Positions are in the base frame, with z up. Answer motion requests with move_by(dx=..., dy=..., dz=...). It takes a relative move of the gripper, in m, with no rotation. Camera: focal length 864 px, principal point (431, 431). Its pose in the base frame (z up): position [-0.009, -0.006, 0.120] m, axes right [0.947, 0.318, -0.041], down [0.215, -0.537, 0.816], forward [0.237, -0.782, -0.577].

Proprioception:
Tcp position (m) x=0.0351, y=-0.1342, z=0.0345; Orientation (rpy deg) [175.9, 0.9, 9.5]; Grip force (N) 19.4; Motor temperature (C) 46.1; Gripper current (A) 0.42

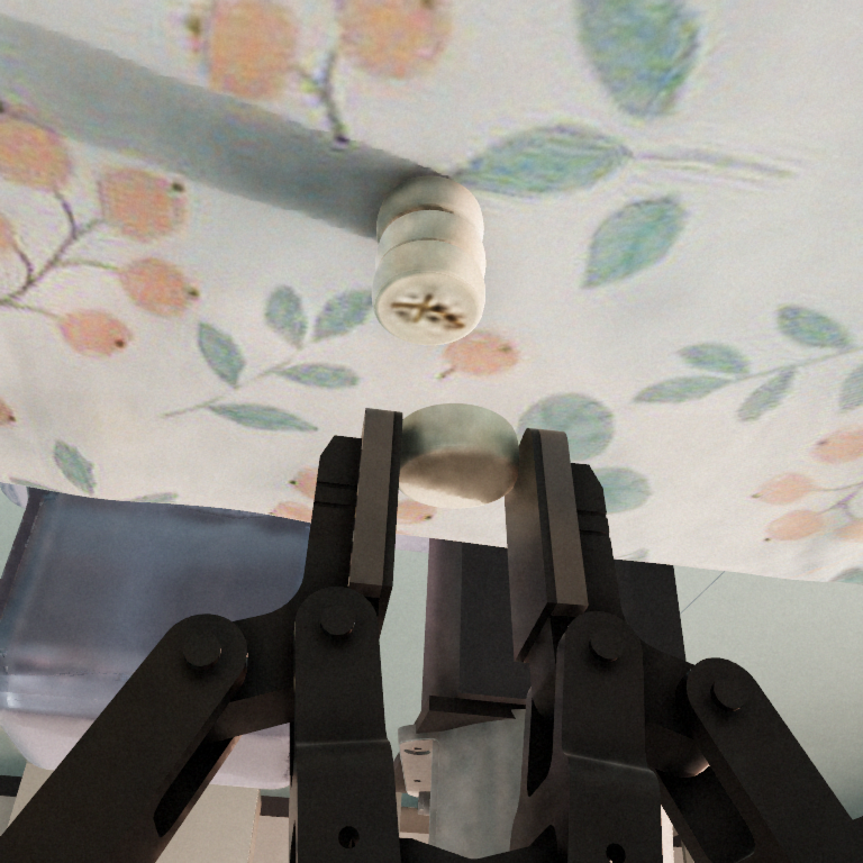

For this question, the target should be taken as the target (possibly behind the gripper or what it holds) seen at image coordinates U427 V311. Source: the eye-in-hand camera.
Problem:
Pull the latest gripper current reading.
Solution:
0.42 A
